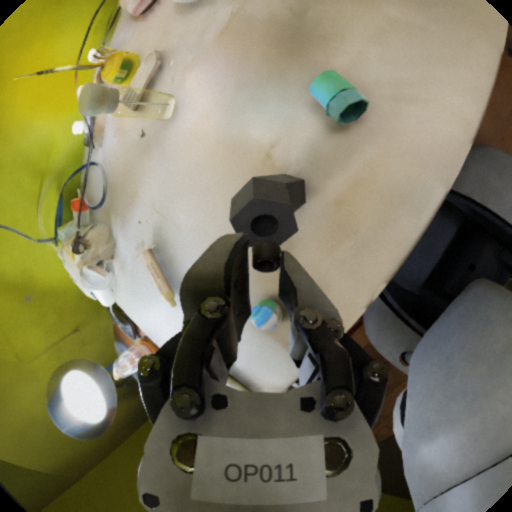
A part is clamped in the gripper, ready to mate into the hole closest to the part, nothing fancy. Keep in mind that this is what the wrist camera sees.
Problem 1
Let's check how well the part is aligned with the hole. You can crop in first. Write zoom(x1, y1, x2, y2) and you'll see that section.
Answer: zoom(210, 190, 310, 290)
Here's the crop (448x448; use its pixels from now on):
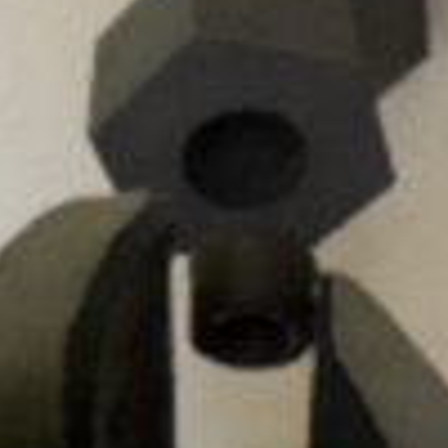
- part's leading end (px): (252,266)
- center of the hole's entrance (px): (245,161)
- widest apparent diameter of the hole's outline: 128 px
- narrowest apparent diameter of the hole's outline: 100 px
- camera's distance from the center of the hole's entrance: 14.1 cm
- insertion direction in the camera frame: [-0.03, -0.71, 0.70]
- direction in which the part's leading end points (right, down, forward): [0.05, -0.80, 0.60]
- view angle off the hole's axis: 38°
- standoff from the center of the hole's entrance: 14.8 mm
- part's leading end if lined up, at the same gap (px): (252,236)
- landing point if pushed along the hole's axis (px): (245,190)

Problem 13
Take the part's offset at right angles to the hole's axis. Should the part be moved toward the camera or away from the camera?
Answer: toward the camera

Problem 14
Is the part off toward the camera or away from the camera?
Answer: away from the camera

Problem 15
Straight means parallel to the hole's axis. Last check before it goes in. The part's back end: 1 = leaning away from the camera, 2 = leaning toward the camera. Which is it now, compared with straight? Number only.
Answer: 1

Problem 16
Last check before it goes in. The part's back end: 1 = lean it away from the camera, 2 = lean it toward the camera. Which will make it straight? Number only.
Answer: 2
